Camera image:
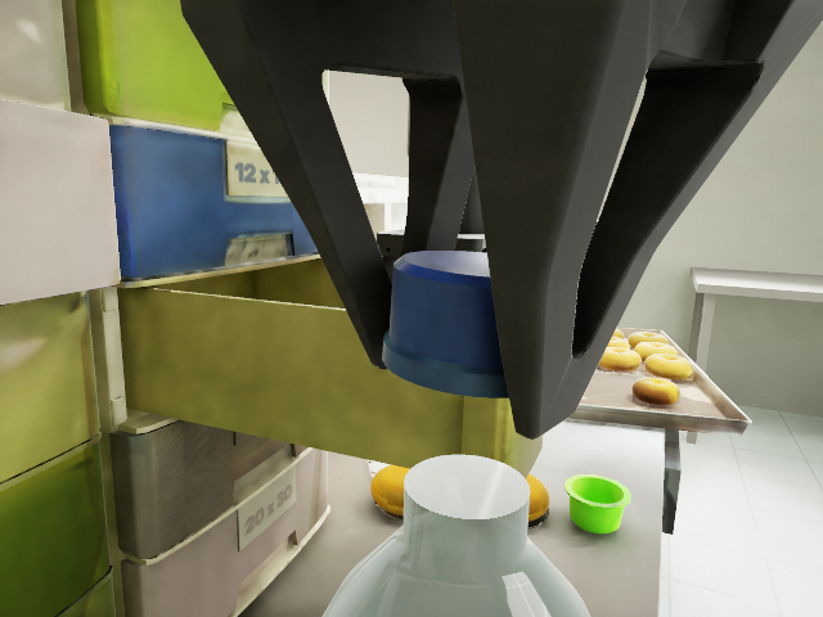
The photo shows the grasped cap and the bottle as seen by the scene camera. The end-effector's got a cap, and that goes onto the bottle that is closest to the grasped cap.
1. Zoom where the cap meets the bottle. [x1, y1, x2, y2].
[320, 227, 710, 617]
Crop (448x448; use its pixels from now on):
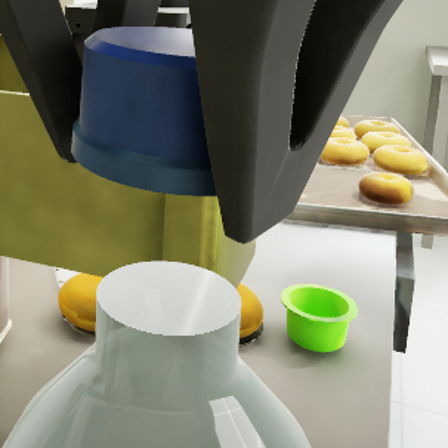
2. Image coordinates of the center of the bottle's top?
(168, 294)
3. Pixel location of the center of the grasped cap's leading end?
(173, 155)
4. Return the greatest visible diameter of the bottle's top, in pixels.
146
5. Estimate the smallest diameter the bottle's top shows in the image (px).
74
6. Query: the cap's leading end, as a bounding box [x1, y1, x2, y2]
[71, 125, 279, 195]
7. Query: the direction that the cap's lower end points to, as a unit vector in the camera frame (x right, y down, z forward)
[-0.07, 0.97, 0.24]
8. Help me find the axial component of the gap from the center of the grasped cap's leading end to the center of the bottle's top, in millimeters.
26.4
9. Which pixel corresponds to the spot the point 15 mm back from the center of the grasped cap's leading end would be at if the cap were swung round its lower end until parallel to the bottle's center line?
(177, 69)
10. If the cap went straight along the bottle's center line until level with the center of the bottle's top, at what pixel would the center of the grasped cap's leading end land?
(167, 295)
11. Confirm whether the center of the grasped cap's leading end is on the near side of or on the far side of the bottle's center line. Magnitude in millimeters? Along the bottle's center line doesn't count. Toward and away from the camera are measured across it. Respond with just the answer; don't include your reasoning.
0.2 mm to the near side
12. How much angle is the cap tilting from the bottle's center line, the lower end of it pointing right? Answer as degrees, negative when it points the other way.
-3
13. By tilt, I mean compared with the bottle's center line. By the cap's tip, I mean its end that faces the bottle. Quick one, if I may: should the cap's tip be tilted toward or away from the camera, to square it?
Toward
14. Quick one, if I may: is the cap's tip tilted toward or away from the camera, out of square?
Away
